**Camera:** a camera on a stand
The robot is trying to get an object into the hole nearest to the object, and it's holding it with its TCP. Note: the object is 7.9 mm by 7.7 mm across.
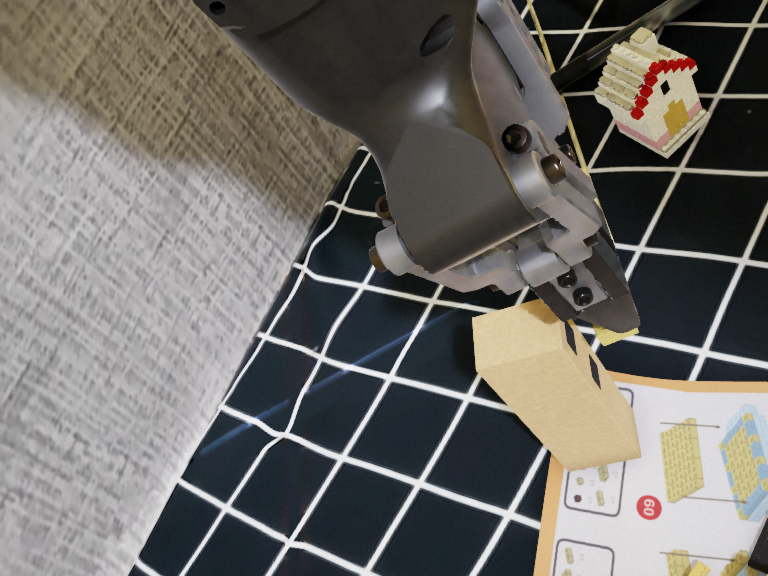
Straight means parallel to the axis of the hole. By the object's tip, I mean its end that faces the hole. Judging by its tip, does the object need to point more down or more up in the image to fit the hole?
up
